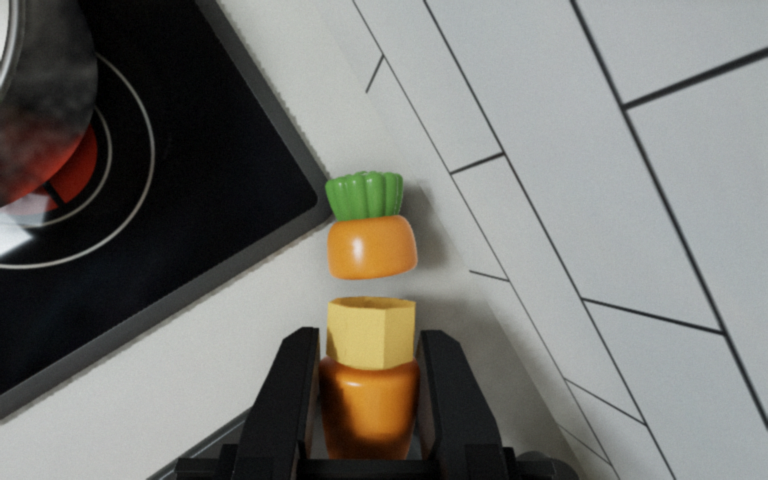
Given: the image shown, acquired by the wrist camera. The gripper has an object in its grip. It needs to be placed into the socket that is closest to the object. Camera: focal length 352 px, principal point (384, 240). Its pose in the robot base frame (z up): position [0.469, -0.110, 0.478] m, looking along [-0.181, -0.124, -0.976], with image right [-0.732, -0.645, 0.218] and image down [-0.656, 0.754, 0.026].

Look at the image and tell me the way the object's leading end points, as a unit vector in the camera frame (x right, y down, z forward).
[0.04, -1.00, 0.03]

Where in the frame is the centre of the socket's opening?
(374, 271)

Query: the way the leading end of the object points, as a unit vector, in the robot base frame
[0.62, -0.78, -0.05]

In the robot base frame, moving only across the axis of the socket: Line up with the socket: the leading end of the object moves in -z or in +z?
-z

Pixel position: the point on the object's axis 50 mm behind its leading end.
(367, 446)

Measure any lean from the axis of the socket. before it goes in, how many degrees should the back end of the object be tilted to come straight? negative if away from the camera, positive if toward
-5°

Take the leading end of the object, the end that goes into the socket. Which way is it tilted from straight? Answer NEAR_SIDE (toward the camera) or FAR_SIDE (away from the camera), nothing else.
FAR_SIDE

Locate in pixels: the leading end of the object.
(373, 302)

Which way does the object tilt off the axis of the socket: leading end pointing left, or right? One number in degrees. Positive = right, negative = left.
9

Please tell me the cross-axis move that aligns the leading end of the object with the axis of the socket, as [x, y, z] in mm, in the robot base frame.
[-3.3, -4.4, -22.2]

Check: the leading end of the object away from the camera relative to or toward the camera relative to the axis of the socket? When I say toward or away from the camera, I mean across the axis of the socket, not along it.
toward

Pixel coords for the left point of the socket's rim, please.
(336, 276)

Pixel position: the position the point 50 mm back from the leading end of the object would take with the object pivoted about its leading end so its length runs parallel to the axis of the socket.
(388, 437)
